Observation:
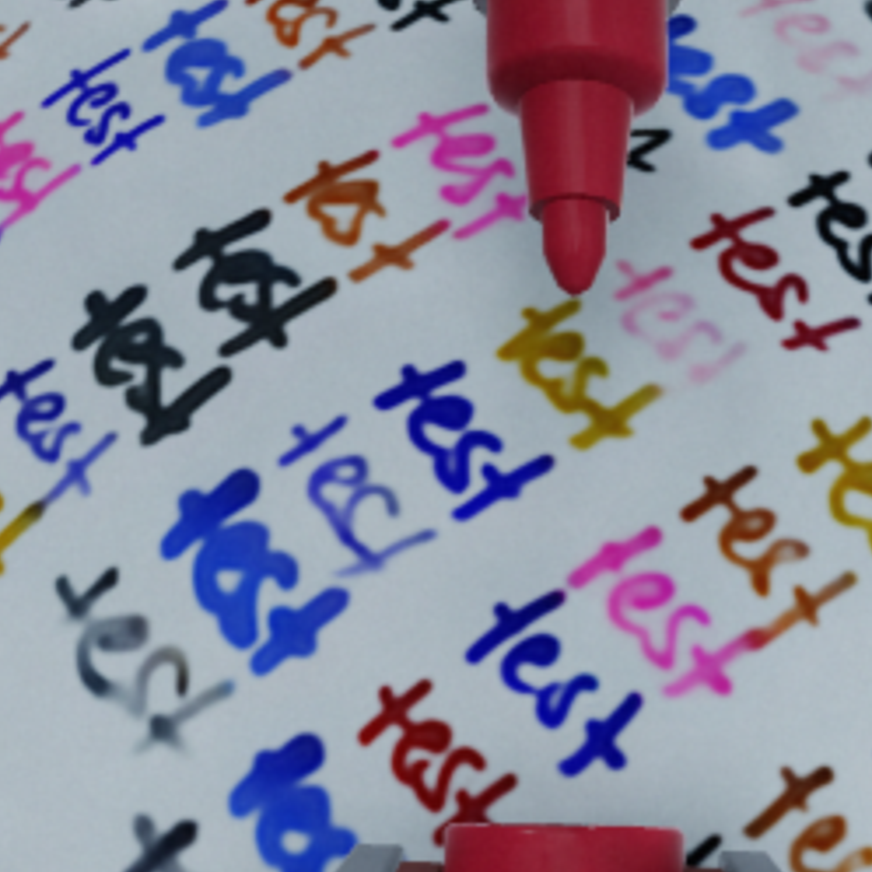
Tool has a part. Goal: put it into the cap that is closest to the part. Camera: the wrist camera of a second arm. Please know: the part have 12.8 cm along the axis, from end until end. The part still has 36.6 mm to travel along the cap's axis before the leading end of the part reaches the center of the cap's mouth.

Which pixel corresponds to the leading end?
(574, 297)

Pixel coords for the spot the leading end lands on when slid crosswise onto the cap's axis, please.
(574, 323)

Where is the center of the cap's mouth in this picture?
(564, 825)

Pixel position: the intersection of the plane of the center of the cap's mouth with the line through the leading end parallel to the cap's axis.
(563, 825)

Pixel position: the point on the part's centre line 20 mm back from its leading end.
(576, 61)

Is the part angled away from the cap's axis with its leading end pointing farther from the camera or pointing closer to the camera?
farther

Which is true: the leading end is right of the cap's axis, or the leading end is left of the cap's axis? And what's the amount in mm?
0 mm
